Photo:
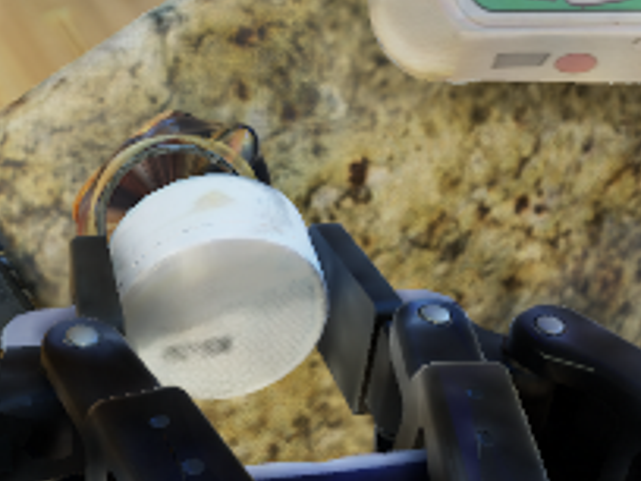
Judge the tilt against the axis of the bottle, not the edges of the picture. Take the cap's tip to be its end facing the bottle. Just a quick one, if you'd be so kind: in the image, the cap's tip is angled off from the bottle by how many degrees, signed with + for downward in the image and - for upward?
-30°
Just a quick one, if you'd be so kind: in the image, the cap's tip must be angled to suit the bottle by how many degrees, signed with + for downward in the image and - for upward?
+30°
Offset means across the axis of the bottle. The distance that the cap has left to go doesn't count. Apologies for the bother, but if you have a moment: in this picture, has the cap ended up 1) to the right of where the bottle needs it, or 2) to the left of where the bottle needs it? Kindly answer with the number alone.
1
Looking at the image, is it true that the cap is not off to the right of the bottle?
No
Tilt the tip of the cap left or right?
Right
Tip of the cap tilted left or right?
Left
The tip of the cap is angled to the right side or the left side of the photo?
It is angled to the left side.
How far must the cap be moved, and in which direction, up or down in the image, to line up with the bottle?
5.9 mm up
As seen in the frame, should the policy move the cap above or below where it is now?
Above
